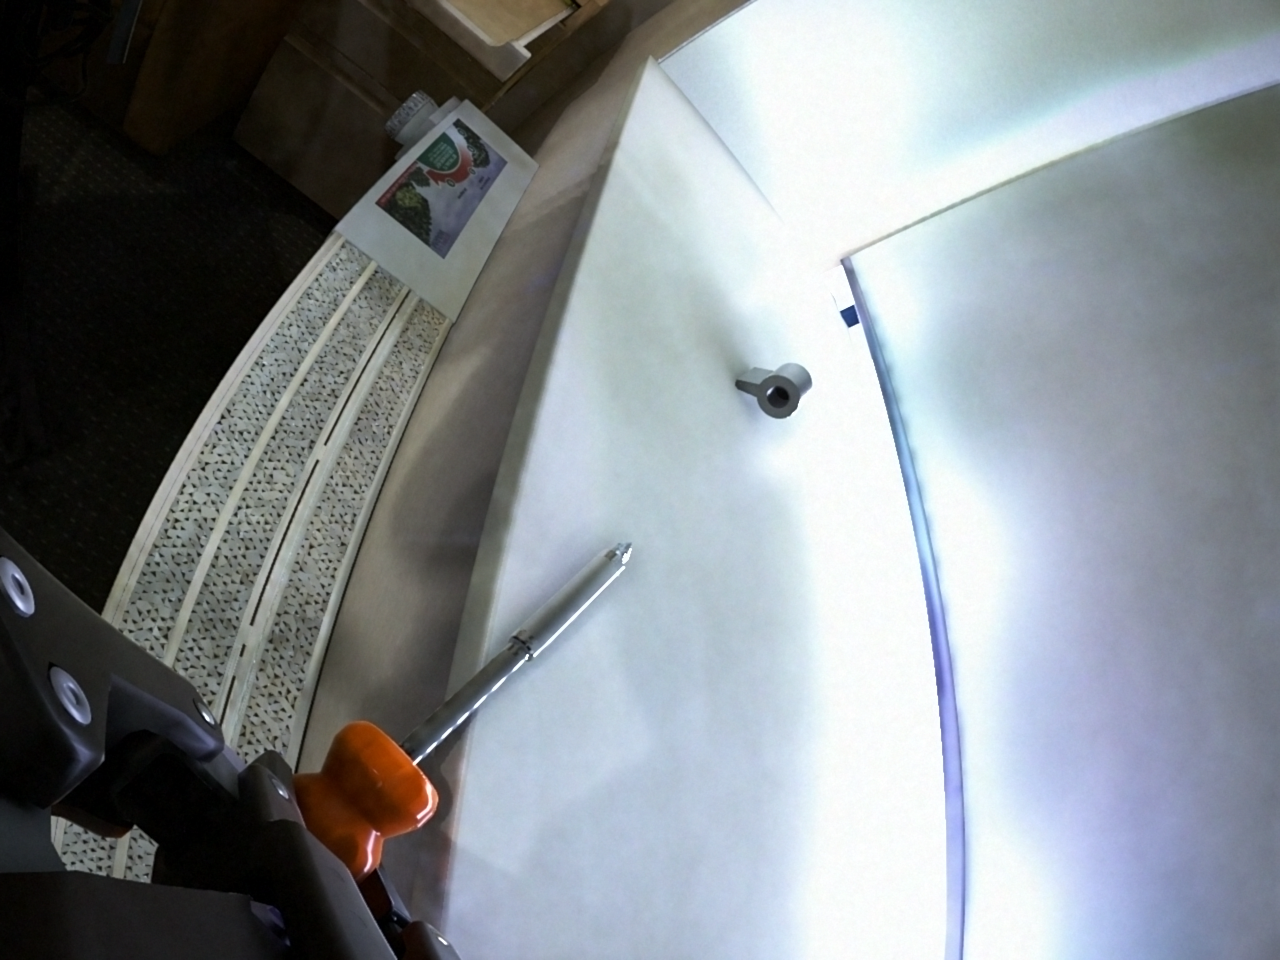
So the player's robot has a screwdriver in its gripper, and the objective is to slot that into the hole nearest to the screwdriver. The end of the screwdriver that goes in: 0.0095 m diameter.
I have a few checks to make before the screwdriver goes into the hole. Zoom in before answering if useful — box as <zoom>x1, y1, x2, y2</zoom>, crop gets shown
<zoom>550, 380, 820, 650</zoom>
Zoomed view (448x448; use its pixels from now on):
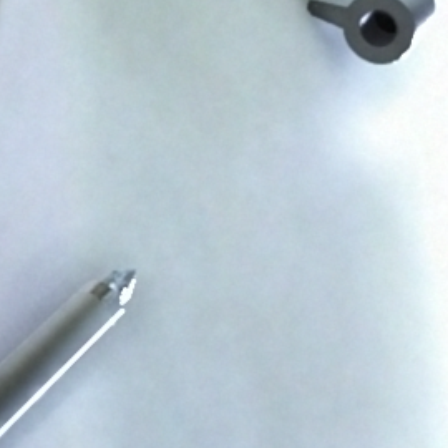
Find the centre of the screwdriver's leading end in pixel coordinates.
(134, 270)
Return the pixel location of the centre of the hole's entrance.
(378, 28)
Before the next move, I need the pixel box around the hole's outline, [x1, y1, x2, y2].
[360, 10, 397, 47]
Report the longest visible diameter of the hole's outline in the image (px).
38
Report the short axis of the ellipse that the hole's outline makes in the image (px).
35
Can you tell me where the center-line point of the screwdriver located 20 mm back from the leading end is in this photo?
(78, 324)
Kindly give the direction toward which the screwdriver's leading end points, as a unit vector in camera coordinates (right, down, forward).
[0.51, -0.44, 0.74]
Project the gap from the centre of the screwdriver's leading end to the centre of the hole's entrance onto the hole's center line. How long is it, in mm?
181.5 mm
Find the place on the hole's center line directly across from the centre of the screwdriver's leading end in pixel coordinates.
(154, 249)
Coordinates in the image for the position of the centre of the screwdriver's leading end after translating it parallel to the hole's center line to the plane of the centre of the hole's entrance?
(365, 42)
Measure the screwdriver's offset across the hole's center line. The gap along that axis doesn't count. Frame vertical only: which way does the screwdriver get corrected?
Toward the top
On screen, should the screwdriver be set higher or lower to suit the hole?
higher
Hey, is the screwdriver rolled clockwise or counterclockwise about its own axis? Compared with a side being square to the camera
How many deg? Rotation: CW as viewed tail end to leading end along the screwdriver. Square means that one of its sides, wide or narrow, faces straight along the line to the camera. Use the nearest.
29° counterclockwise
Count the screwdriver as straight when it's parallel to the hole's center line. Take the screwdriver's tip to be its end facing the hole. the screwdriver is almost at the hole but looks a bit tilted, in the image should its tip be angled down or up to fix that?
its tip should be angled down.
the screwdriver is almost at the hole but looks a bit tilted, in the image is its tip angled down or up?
its tip is angled up.
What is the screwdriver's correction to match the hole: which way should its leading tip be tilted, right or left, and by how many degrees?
Left, 4 degrees
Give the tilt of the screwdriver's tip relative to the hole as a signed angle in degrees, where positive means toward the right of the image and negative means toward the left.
+4°
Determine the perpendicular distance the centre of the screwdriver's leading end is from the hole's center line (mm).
7.5
